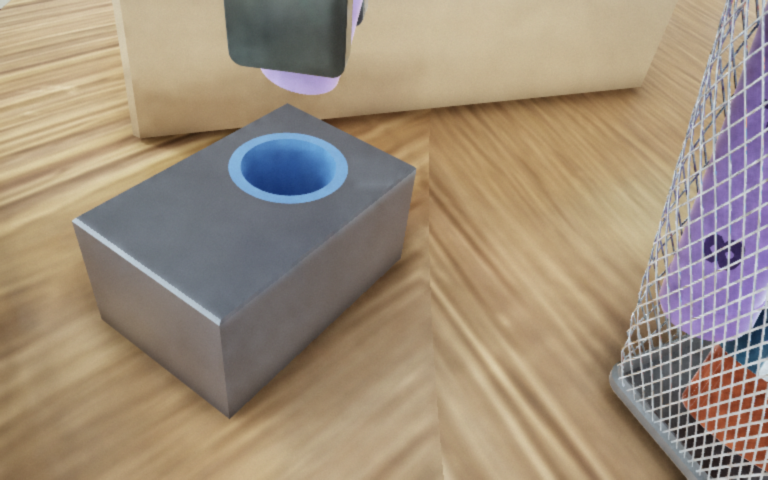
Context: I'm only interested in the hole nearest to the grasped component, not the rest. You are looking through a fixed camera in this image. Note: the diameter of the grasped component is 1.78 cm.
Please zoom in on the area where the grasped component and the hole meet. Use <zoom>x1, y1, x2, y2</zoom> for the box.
<zoom>170, 20, 410, 260</zoom>
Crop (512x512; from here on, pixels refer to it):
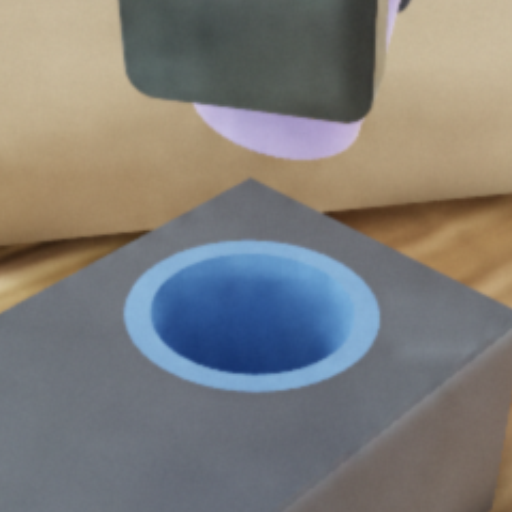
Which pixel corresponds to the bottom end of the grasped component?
(275, 111)
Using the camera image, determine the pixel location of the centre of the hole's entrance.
(254, 310)
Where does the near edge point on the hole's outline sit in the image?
(252, 374)
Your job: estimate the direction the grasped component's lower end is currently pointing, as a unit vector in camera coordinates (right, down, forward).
[-0.29, 0.68, 0.68]
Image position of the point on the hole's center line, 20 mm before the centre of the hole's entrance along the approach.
(254, 148)
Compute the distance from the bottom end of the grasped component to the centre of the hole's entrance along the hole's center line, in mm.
24
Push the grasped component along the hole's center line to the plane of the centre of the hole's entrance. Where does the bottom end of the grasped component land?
(272, 313)
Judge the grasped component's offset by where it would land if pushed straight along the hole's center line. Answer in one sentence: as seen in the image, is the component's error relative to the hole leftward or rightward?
Its error is rightward.
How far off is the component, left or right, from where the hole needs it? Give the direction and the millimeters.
2 mm right
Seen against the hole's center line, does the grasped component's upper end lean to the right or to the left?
Right
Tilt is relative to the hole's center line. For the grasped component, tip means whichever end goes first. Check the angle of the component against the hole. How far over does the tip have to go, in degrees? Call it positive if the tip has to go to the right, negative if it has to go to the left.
+10°
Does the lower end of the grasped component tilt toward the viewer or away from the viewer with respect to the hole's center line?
Away
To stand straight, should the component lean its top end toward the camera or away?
away
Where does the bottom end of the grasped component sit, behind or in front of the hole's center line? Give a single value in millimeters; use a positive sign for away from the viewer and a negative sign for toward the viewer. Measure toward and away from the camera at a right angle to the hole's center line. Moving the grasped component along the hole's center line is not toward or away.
0
